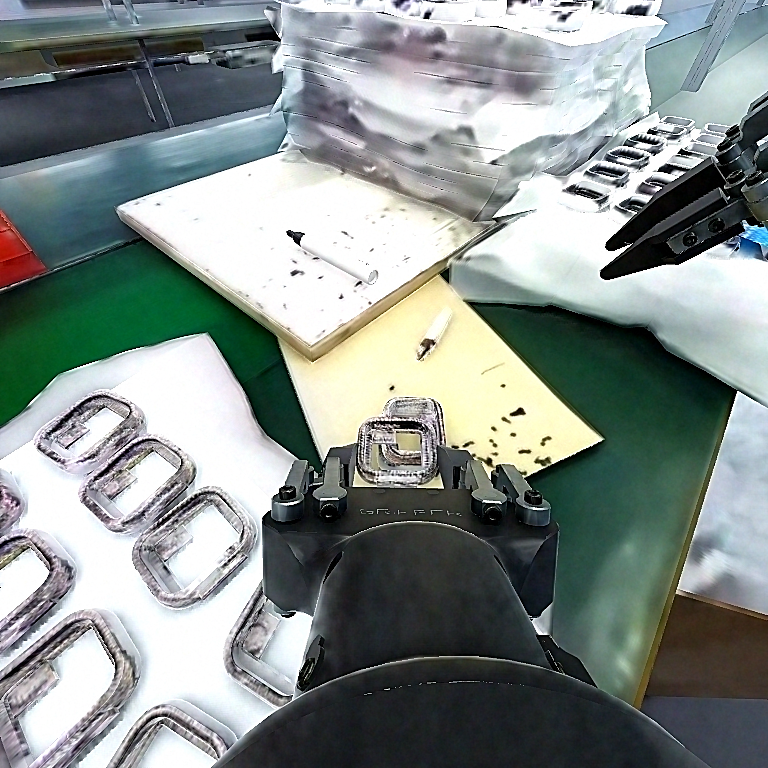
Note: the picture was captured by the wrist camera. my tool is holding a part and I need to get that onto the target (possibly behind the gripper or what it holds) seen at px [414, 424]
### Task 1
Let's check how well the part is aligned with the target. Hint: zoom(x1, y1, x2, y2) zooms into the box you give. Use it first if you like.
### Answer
zoom(280, 370, 500, 590)
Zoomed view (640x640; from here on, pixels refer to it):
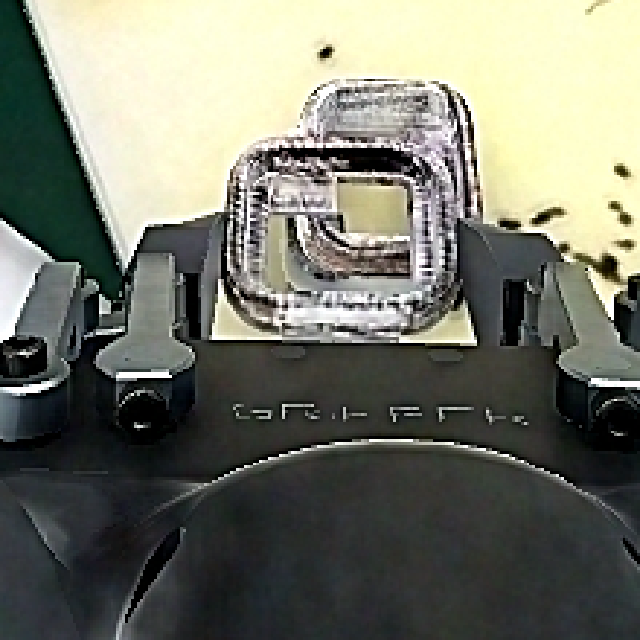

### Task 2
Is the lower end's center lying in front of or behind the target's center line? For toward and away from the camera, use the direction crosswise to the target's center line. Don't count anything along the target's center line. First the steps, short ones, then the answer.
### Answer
Lower end at [339, 243], target at [390, 157]
Gap along the axis ≈ 1.4 mm
Pushed straight on, it lands at [338, 246]
Its miss has a component of 94.1 px toward the viewer
Scale that way ≈ 3.8 px/mm
Offset = 94.1 / 3.8 = 24.8 mm
=> In front

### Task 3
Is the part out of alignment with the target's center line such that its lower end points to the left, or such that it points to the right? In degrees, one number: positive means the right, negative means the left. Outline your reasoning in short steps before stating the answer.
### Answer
Lower end at [339, 243]
10 mm back along its center line: [341, 220]
If it were straight, that would be at [340, 219]
The difference has a component of 0.3 px to the right
At about 4.75 px/mm, that's 0.3 / 4.75 = 0.1 mm
Its top leans asin(0.1 / 10) = 1° that way, so its lower end points to the left
=> -1

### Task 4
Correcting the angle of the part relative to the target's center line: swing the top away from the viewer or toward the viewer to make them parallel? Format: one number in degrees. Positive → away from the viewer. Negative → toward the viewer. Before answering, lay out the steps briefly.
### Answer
If it were straight, the part would be seen about 29° from end-on
It's seen about 28° from end-on
Its top leans 29 - 28 = 1° toward the viewer, so its lower end points away from the viewer
=> 1

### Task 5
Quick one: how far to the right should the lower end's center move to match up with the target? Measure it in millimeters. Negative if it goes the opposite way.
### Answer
9.3

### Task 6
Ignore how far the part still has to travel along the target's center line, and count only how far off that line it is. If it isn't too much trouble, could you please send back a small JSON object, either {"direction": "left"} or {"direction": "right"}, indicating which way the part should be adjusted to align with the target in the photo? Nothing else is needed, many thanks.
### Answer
{"direction": "right"}
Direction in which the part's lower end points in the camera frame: [-0.02, 0.63, 0.78]
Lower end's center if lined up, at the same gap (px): [390, 154]
